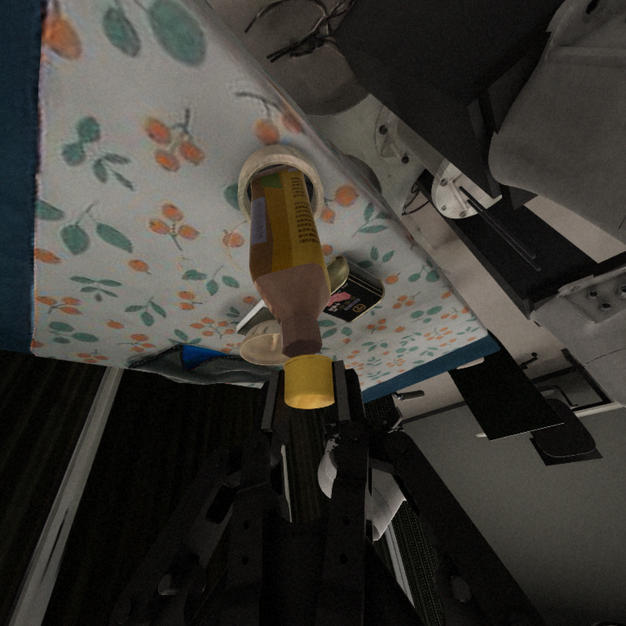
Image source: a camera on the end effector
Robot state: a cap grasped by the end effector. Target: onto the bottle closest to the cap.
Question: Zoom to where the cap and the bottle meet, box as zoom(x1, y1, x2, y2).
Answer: zoom(280, 310, 390, 420)
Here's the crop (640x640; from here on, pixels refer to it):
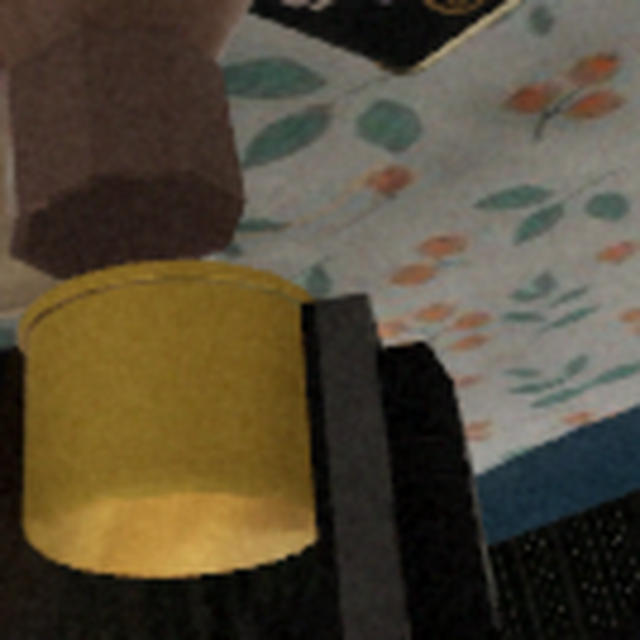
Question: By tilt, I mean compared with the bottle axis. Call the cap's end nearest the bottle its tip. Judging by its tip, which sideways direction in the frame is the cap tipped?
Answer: Right
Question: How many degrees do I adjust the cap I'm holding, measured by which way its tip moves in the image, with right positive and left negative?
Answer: -6°
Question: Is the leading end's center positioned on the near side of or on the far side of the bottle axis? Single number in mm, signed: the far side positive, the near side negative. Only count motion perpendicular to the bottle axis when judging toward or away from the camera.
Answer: +3.6
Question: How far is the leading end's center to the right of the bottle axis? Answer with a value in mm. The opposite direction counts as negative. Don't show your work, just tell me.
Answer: +3.1
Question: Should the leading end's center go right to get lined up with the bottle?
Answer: No
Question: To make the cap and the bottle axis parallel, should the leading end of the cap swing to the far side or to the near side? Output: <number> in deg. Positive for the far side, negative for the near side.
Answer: 0
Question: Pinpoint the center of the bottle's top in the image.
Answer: (128, 231)
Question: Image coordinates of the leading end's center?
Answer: (170, 327)
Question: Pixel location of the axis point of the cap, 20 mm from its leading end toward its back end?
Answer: (177, 514)
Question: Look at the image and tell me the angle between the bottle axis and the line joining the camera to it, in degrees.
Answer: 62 degrees
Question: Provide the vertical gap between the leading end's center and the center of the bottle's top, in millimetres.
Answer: 10.4 mm
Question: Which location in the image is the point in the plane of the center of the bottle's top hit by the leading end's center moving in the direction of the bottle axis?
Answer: (158, 241)
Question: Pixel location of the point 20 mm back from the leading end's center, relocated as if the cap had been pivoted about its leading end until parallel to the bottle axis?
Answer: (197, 513)
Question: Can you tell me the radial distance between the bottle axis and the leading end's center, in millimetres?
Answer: 4.7 mm
